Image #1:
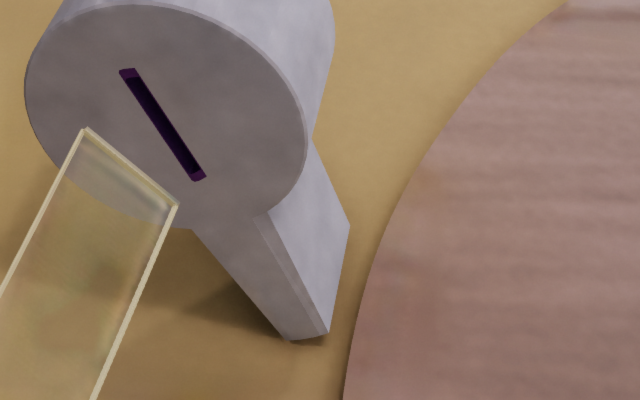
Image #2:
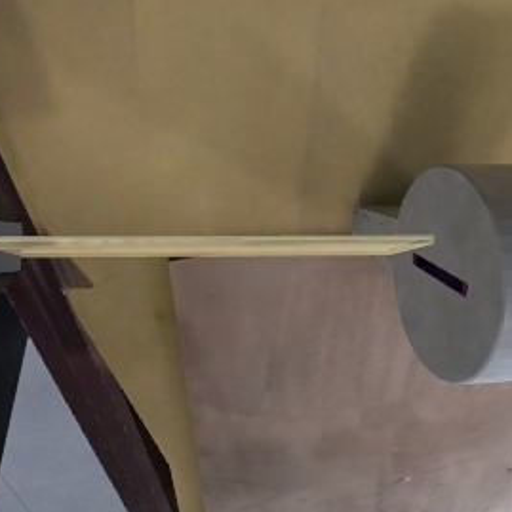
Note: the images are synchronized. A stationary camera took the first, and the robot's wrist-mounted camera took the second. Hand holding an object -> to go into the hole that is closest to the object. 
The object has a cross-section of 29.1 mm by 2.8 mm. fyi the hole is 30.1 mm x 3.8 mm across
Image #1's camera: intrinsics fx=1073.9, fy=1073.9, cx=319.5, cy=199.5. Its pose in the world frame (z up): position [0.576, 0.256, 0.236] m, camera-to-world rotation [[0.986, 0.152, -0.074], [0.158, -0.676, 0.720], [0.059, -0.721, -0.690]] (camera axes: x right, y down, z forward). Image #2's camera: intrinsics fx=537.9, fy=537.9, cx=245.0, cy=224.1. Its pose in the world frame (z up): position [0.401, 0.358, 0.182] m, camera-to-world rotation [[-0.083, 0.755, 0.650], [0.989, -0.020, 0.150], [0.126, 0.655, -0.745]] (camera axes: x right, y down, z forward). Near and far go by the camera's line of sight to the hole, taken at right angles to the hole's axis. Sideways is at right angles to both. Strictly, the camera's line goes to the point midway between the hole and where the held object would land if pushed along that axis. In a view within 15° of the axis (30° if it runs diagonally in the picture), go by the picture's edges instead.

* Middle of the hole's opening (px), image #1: (164,126)
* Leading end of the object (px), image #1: (132,163)
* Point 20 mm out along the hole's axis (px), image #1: (140,183)
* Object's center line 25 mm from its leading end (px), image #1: (96,237)
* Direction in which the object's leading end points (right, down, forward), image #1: [0.19, -0.67, 0.72]
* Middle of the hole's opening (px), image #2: (437,272)
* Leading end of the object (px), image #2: (413,245)
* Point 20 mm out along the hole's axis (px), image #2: (377,274)
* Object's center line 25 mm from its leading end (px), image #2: (338,245)
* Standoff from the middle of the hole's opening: 7 mm
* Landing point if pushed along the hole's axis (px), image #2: (435,244)
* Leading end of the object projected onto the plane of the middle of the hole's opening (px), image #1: (141,143)

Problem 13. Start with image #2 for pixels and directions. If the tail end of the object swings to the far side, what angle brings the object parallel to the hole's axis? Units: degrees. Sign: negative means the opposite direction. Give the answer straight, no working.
1.1

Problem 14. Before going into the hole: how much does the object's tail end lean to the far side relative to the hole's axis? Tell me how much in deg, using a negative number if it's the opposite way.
-1.1

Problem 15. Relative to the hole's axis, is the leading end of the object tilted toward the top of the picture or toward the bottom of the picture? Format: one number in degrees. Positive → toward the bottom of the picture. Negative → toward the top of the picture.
1.2

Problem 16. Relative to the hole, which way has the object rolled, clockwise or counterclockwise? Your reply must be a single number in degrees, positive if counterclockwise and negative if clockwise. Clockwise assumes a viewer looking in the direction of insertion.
22.4
